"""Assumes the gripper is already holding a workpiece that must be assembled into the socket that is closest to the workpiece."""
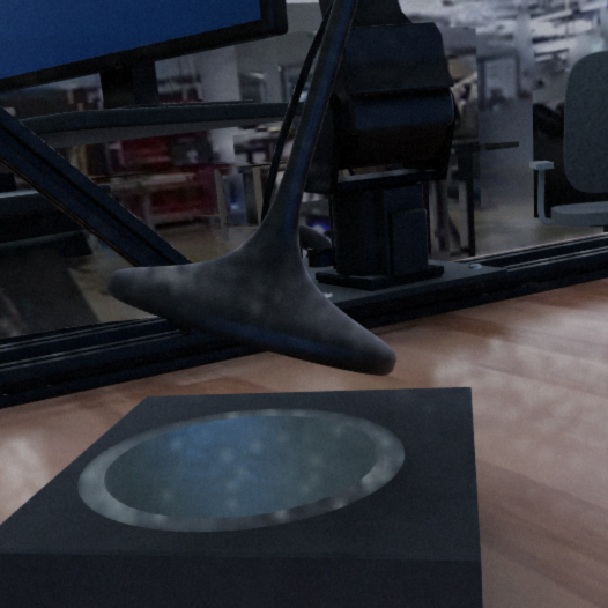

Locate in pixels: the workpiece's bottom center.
[250, 331]

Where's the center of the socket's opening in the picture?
[241, 459]

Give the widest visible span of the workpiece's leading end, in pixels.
297 px

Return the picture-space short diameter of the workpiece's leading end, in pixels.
25 px

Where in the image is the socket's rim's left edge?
[105, 473]

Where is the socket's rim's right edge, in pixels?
[376, 444]

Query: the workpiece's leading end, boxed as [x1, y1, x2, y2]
[105, 290, 391, 376]

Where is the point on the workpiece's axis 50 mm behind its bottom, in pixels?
[310, 122]

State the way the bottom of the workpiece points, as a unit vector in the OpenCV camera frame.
[-0.28, 0.95, 0.12]

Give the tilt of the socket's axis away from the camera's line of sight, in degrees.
69 deg

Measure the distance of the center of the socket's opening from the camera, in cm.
22.5 cm

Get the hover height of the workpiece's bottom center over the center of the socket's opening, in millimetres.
37 mm

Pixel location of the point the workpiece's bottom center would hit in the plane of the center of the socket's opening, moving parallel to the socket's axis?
[264, 477]

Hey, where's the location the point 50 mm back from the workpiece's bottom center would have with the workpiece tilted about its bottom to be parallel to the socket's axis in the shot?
[227, 111]

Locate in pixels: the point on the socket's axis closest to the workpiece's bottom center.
[226, 322]

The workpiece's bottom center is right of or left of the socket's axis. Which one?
Right

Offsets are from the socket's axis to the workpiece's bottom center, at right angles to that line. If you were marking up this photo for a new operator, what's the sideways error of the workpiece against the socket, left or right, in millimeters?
Right, 6 mm

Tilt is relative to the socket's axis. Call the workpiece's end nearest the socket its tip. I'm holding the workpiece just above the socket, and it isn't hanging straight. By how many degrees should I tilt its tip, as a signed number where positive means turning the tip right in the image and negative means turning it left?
22°

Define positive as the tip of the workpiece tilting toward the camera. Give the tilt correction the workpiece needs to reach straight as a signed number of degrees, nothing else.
-7

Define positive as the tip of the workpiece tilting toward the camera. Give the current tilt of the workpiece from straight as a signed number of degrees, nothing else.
7

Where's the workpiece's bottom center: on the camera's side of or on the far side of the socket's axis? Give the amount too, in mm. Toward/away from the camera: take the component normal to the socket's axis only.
Camera's side, 14 mm

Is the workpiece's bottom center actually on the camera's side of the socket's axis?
Yes
